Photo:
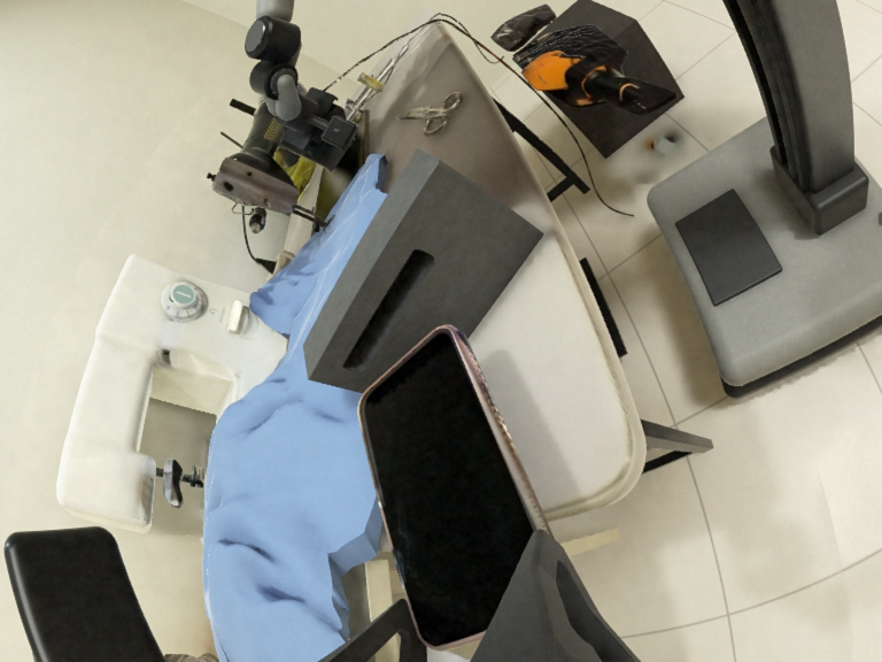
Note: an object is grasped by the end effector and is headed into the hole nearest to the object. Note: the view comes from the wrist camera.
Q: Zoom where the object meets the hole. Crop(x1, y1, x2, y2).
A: crop(150, 90, 680, 620)
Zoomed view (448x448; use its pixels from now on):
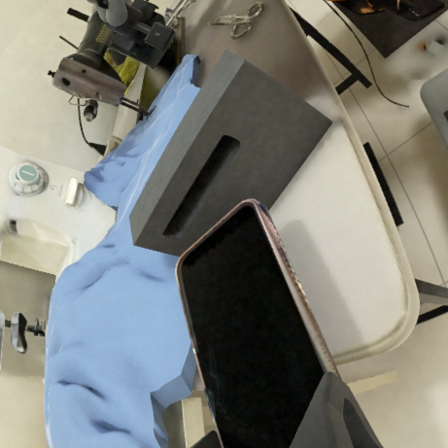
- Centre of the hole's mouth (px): (199, 191)
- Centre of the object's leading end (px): (214, 230)
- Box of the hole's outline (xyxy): [162, 136, 240, 237]
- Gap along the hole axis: 15.7 mm
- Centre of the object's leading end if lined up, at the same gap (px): (206, 204)
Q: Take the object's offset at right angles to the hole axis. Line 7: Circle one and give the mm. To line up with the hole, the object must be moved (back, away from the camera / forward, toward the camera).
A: Forward, toward the camera, 23.8 mm
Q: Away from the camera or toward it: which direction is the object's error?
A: Away from the camera.
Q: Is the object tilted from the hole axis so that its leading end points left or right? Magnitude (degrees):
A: Right, 6 degrees
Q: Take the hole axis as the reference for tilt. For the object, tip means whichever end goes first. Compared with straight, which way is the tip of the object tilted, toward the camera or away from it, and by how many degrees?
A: Toward the camera, 4°
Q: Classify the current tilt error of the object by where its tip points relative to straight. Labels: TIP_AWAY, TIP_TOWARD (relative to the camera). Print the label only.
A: TIP_TOWARD
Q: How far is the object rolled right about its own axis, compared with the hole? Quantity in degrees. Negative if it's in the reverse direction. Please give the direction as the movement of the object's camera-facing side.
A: +10
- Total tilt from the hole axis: 7 degrees
